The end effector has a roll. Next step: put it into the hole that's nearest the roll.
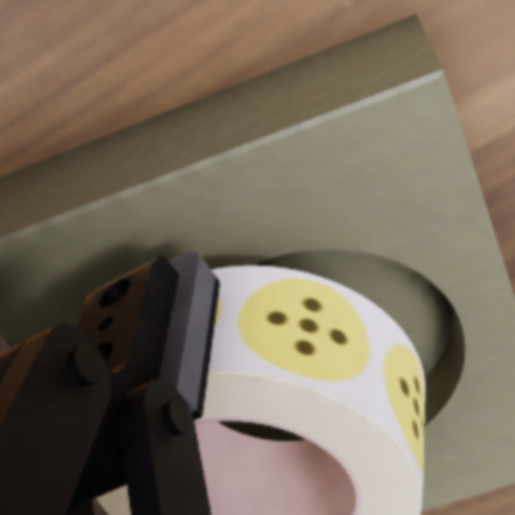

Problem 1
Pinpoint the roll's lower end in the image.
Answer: (272, 380)
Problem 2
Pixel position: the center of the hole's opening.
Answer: (319, 368)
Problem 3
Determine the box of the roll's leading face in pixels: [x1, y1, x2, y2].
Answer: [124, 264, 423, 474]
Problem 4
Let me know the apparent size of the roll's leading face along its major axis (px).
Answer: 304
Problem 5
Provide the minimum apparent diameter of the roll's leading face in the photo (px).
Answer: 205
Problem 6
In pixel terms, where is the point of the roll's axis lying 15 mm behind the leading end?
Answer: (260, 437)
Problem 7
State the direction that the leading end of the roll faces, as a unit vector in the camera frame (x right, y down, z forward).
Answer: [0.12, -0.62, 0.77]
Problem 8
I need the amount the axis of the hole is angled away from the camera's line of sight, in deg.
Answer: 44
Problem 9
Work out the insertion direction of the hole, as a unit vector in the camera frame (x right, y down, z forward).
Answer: [-0.08, -0.58, 0.81]
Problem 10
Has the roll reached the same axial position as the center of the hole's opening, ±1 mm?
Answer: No
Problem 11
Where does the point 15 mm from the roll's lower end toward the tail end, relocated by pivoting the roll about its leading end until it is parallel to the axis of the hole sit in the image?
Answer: (275, 434)
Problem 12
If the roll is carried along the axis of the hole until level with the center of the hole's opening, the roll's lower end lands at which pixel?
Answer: (269, 339)
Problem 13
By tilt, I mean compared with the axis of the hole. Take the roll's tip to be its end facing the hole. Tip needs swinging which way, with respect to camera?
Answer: Away from the camera.
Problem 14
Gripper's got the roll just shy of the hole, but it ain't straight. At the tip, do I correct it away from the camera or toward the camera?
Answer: Away
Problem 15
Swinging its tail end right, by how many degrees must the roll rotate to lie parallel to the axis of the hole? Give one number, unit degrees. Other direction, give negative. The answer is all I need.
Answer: 11
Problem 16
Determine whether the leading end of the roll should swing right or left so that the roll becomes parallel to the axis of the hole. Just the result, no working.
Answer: Left
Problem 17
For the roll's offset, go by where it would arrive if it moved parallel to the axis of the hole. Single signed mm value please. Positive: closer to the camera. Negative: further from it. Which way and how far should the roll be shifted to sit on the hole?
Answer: -10.4
